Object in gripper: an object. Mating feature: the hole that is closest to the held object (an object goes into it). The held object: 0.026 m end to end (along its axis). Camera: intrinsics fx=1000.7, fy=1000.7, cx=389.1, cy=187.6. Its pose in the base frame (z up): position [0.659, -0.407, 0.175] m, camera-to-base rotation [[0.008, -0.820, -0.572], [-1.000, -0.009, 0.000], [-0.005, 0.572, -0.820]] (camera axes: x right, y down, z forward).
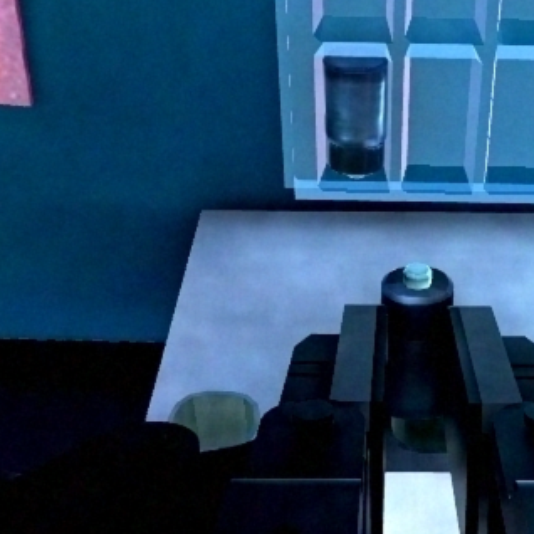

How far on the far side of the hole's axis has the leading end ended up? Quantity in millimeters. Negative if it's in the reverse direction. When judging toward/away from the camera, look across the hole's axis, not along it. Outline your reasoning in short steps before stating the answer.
Leading end at (414, 401), hole at (431, 421)
Gap along the axis ≈ 3.1 mm
Pushed straight in, it lands at (414, 413)
Its miss has a component of 7.2 px away from the camera
Scale that way ≈ 4.52 px/mm
Offset = 7.2 / 4.52 = 1.6 mm
So: 1.6
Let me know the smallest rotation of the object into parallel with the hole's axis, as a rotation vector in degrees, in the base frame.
[0, -6, 0]
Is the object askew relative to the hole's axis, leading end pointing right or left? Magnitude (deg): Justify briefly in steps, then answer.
Leading end at (414, 401)
20 mm back along its center line: (416, 302)
If it were straight, that would be at (417, 311)
The difference has a component of 0.9 px left
At about 6.4 px/mm, that's 0.9 / 6.4 = 0.1 mm
Its tail end leans asin(0.1 / 20) = 0° that way
So: 0°
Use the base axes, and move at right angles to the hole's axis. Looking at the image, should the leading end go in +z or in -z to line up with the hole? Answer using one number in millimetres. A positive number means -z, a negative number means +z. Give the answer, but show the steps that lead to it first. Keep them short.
Move right ≈ 3.0 mm, along [0.00, -1.00, 0.05]
Move away from the camera ≈ -1.6 mm, along [0.00, -0.05, -1.00]
z: 3.0 × 0.05 + -1.6 × -1.0 = 1.8 mm
So: -1.8
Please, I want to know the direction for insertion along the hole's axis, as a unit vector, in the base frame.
[-1.00, 0.00, 0.00]
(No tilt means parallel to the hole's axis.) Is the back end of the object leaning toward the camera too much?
No
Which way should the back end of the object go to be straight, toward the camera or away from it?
Toward the camera, by 6°.
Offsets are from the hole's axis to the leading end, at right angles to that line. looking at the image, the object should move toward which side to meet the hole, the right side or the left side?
the right side
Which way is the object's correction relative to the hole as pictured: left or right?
Right
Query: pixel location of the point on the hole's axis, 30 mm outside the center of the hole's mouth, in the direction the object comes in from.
(438, 284)
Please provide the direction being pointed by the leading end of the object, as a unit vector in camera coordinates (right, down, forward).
[-0.01, 0.87, 0.49]
